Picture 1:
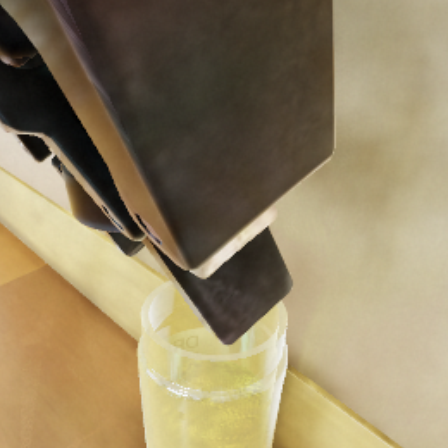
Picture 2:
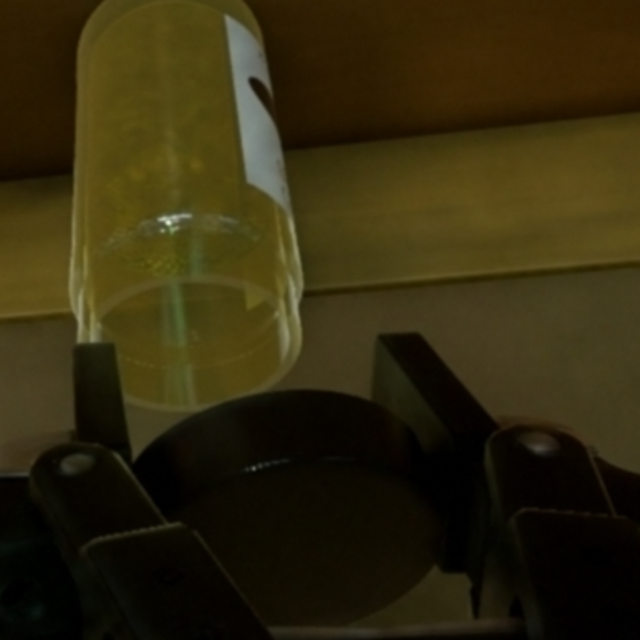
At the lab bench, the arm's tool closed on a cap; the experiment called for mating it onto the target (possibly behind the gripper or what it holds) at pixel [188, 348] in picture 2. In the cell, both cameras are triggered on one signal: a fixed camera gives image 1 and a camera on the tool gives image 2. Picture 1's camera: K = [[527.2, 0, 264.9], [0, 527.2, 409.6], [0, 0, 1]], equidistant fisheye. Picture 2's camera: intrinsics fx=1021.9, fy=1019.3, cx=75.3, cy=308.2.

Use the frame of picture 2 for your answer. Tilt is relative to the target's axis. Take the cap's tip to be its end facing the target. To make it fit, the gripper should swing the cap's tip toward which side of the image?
Right
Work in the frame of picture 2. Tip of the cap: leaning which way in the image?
Left
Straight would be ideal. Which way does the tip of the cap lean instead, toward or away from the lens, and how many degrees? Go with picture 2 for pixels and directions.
Away from the lens, 6°
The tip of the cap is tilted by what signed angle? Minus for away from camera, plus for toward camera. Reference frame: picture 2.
-6°
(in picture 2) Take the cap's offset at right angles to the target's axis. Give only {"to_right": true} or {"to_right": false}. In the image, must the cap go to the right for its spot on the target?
{"to_right": false}
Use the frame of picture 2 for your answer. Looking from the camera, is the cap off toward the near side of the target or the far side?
Near side
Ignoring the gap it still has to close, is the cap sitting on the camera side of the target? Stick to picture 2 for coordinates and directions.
Yes
